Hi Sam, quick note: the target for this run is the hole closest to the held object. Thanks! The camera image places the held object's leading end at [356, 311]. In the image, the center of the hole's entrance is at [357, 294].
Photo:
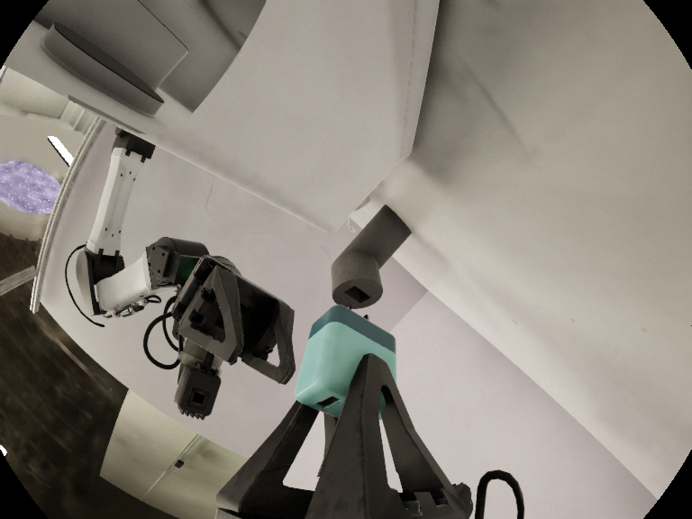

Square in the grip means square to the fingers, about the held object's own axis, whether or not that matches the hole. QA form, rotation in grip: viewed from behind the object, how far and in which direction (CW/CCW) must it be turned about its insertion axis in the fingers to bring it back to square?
13° CW
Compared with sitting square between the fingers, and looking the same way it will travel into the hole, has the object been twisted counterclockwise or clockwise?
counterclockwise
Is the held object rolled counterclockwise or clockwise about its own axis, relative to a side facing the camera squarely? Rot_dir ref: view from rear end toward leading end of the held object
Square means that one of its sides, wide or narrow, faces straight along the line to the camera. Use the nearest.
Clockwise
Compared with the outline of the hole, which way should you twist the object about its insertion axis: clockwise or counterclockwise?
Twist it clockwise.
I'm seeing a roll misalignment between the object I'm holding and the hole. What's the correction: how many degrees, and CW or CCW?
14° CW
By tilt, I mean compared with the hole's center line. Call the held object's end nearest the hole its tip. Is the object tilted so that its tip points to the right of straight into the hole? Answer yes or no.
yes
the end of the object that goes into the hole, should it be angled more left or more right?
left
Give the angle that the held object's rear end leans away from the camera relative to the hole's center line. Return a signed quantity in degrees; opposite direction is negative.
-13
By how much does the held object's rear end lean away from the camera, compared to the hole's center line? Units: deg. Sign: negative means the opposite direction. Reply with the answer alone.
-13
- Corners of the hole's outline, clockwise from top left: [343, 292], [354, 285], [371, 297], [360, 303]
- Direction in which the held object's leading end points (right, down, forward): [0.11, -0.55, 0.83]
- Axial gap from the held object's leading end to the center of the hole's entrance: 9.7 mm
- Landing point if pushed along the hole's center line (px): [355, 297]
